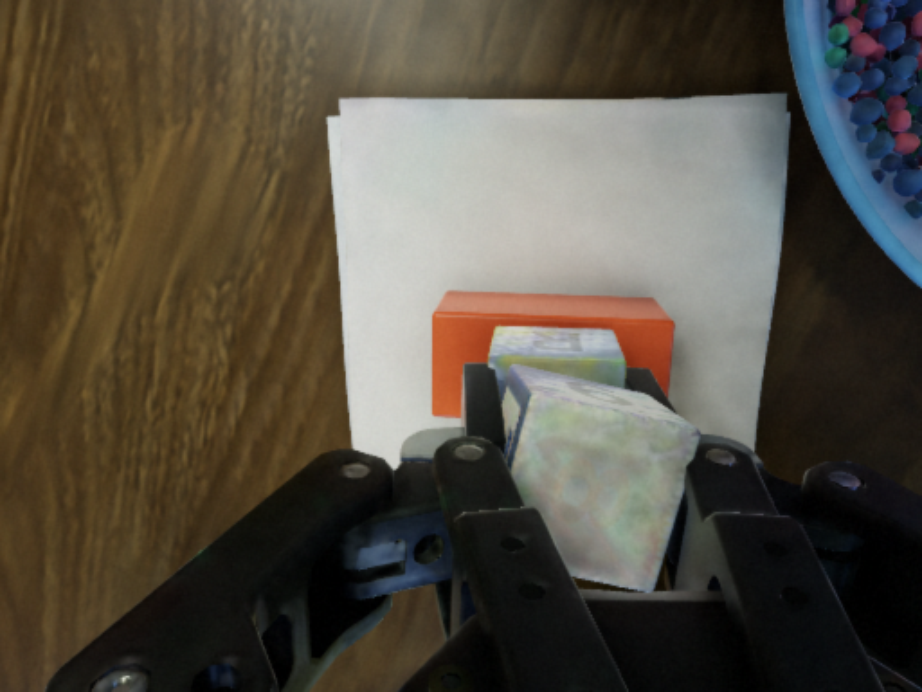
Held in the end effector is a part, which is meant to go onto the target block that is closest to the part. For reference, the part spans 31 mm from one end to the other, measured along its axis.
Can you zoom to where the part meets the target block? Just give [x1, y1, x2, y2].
[440, 280, 760, 600]
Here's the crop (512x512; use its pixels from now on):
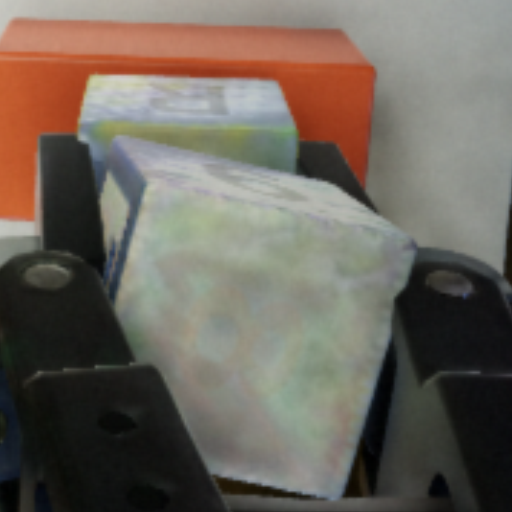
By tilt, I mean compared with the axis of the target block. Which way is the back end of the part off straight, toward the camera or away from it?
Toward the camera, by 5.2°.
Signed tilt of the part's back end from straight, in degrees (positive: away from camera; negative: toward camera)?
-5.2°
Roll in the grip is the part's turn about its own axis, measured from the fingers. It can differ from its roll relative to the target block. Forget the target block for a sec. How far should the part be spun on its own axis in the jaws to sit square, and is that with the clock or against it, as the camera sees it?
12.5 degrees against the clock
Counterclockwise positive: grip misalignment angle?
-12.5°
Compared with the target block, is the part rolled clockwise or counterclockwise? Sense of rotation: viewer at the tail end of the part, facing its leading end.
clockwise
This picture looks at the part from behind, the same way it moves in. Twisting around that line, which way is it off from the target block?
Clockwise.
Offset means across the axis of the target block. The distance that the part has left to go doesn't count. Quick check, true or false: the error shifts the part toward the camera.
False
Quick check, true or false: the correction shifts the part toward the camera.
True
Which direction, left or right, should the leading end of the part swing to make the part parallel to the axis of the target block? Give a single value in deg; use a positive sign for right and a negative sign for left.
8.3
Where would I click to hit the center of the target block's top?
[183, 229]
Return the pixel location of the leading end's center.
[194, 267]
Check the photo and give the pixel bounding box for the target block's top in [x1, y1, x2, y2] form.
[73, 121, 301, 334]
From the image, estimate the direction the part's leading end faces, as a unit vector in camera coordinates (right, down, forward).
[-0.04, -0.14, 0.99]
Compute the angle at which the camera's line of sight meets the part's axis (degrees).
18.7 degrees
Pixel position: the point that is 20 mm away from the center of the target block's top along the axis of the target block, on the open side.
[188, 287]
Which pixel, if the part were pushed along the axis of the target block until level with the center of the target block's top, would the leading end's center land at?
[192, 241]
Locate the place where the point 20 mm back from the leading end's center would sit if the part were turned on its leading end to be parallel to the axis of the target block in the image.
[201, 333]
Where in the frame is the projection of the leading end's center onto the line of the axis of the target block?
[185, 254]
